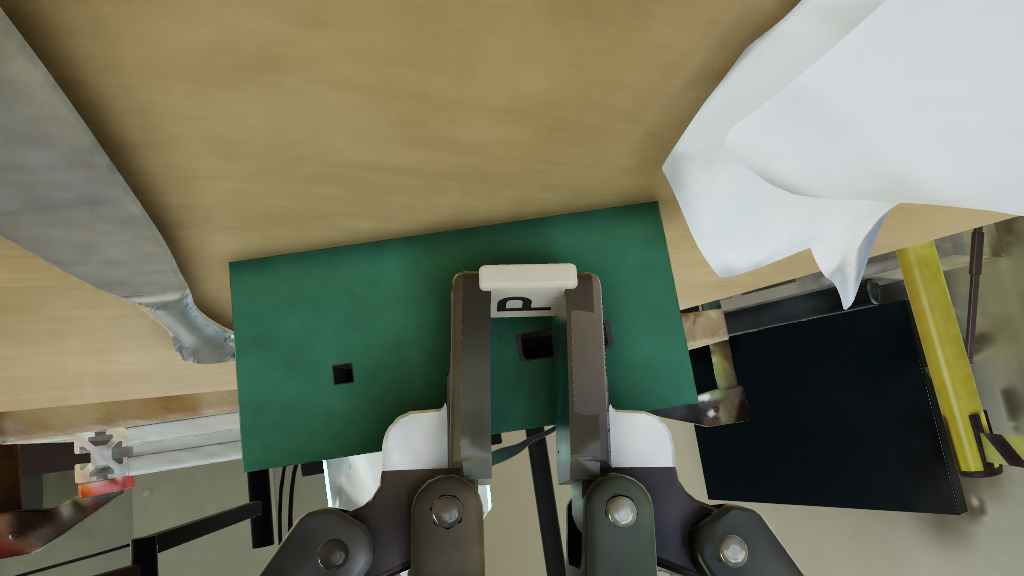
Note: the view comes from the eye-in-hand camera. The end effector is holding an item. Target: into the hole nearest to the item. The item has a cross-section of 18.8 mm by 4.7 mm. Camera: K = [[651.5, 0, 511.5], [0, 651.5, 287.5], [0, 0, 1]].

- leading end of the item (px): (521, 307)
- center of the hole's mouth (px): (564, 340)
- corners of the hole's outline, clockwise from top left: (520, 334), (604, 321), (609, 347), (524, 359)
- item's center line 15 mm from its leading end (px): (527, 282)
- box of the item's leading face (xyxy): [478, 296, 565, 319]
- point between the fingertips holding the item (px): (523, 290)
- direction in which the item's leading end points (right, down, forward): [-0.06, 0.36, 0.93]
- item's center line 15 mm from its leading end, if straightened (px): (523, 295)
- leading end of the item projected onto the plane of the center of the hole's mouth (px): (520, 316)
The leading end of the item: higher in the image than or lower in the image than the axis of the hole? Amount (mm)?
higher, 5.7 mm
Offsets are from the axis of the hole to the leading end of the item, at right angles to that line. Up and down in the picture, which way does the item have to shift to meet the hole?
Down
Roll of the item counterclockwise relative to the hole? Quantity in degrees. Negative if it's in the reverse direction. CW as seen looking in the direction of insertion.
-6
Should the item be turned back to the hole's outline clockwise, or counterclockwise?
counterclockwise
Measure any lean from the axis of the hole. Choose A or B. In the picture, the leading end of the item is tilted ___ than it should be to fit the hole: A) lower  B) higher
A
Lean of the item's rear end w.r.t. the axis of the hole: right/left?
right
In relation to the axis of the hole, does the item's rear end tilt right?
yes
